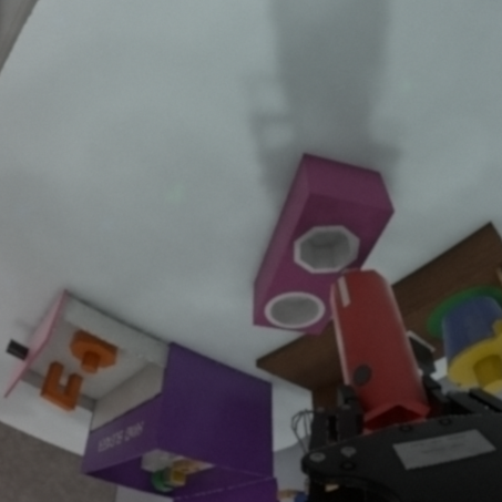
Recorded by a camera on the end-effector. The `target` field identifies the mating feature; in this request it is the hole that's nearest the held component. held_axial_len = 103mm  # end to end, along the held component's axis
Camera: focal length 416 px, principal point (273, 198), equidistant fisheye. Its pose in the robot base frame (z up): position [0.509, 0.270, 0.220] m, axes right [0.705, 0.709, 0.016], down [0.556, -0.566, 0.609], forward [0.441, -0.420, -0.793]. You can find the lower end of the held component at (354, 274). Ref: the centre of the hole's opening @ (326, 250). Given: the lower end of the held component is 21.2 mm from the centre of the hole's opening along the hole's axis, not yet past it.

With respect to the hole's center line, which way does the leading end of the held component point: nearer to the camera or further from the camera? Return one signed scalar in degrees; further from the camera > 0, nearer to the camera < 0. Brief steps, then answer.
Leading end at (354, 274)
50 mm back along its center line: (370, 335)
If it were straight, that would be at (368, 341)
The difference has a component of 5.1 px nearer to the camera
At about 0.96 px/mm, that's 5.1 / 0.96 = 5.3 mm
Its rear end leans asin(5.3 / 50) = 6° that way, so its leading end points further from the camera
Final answer: 6

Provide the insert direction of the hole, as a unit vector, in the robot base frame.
[0.00, 0.00, -1.00]

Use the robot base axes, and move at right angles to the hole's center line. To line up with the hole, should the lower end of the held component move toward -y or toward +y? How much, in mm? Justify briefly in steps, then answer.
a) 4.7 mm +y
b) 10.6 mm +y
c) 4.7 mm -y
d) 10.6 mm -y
Move to the right ≈ -15.0 mm, along [0.52, 0.85, 0.00]
Move further from the camera ≈ -4.2 mm, along [0.85, -0.52, 0.00]
y: -15.0 × 0.85 + -4.2 × -0.52 = -10.6 mm
Final answer: d

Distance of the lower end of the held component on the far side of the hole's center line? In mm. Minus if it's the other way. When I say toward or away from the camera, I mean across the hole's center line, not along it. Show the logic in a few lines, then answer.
Leading end at (354, 274), hole at (326, 250)
Gap along the axis ≈ 21.2 mm
Pushed straight in, it lands at (349, 250)
Its miss has a component of 4.5 px further from the camera
Scale that way ≈ 1.06 px/mm
Offset = 4.5 / 1.06 = 4.2 mm
Final answer: 4.2

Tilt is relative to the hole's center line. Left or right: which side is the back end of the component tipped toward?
Right

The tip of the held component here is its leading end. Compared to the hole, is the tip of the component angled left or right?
Left.

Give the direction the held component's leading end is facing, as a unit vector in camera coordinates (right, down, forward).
[-0.03, -0.52, 0.86]

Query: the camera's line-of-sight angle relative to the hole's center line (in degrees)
45°
